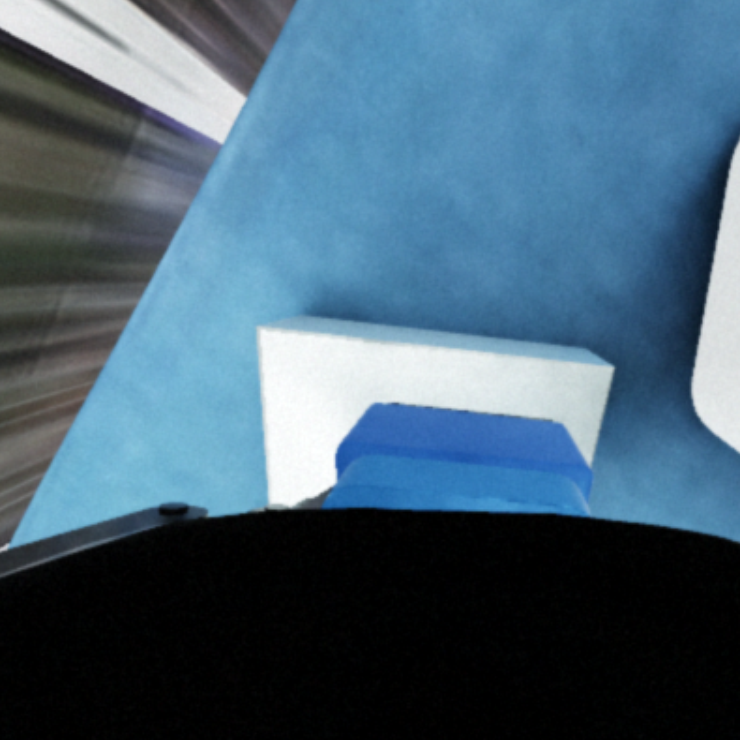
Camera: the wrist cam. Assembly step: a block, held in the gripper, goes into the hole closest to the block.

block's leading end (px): [459, 501]
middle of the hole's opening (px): [466, 494]
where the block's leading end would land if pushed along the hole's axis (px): [459, 482]
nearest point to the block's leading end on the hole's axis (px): [466, 513]
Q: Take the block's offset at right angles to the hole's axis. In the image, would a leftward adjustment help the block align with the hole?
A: No
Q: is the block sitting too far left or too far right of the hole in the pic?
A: too far left
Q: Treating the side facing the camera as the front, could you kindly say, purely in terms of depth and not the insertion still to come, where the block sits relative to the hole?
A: In front of it
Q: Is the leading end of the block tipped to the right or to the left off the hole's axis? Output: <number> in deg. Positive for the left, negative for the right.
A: -1
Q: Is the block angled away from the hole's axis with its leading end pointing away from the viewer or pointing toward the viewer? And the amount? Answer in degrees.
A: 0 degrees
